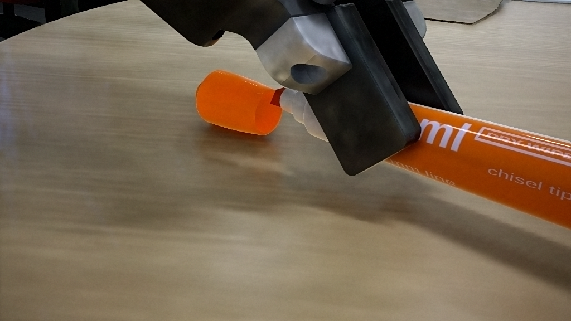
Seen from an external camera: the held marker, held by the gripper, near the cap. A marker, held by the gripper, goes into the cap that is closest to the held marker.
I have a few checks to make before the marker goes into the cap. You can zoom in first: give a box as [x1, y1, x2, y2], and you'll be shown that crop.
[230, 30, 350, 150]
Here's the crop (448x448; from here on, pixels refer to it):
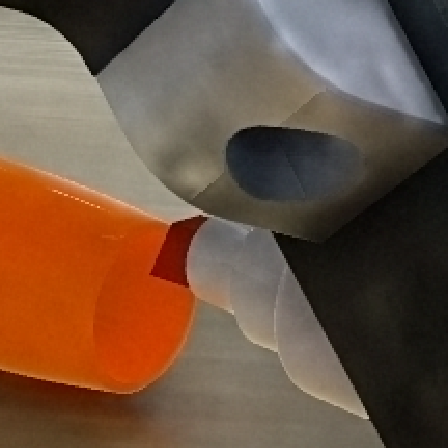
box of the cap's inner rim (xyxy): [93, 234, 191, 382]

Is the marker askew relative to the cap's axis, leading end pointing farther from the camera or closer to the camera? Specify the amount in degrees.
farther, 5°

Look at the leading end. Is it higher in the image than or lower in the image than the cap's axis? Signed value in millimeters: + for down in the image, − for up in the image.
-5

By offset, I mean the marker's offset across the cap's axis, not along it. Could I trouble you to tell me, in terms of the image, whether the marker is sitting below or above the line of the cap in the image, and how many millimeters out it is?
Above, 5 mm
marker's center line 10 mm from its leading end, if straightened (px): (259, 280)
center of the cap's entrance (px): (143, 308)
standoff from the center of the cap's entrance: 2 mm

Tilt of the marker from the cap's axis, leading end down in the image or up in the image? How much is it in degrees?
up, 1°

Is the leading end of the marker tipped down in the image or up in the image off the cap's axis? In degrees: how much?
up, 1°

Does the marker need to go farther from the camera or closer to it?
Farther from the camera, by 2 mm.
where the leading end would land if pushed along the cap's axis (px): (146, 248)
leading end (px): (164, 253)
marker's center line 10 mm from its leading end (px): (252, 280)
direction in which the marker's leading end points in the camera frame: [-0.72, -0.29, 0.63]
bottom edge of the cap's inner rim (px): (122, 382)
